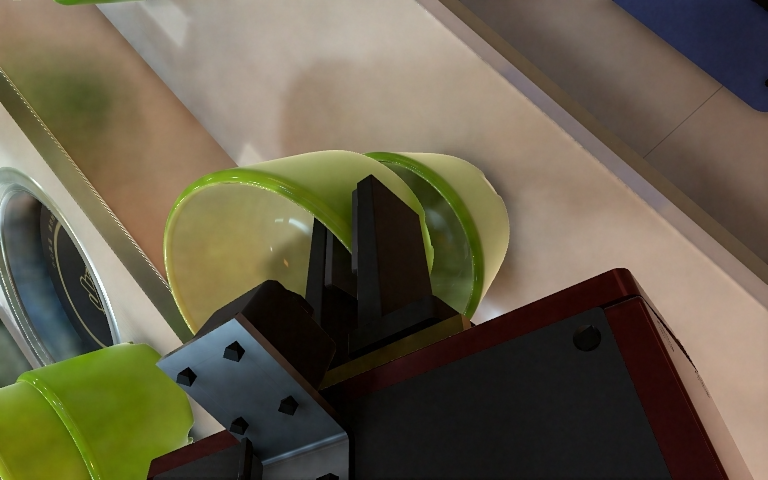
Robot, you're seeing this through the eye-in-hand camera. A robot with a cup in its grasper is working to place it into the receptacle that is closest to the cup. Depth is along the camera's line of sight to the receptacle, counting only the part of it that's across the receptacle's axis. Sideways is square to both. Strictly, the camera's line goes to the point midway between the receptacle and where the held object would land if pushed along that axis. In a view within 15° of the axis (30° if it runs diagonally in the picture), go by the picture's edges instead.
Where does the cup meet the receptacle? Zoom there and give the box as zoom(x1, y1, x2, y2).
zoom(190, 30, 610, 450)
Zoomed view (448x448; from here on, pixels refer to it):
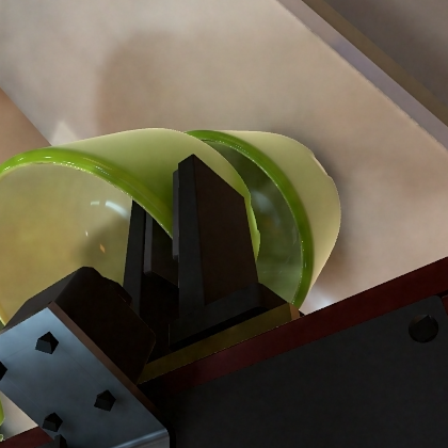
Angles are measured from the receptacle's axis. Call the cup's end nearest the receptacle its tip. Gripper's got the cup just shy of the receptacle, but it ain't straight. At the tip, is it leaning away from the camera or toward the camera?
Away
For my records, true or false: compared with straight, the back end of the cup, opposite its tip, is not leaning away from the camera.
True
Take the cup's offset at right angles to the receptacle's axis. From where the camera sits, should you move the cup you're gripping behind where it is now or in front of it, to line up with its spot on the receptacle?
In front
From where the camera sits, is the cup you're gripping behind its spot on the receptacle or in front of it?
Behind
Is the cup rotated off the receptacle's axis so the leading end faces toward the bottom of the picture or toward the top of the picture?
Up
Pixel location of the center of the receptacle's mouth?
[205, 243]
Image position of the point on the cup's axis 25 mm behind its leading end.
[144, 243]
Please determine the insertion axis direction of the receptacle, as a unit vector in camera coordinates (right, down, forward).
[0.56, -0.28, 0.78]
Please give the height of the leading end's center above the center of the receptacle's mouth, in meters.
0.013 m
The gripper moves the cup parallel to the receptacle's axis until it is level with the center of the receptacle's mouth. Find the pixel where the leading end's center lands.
[187, 212]
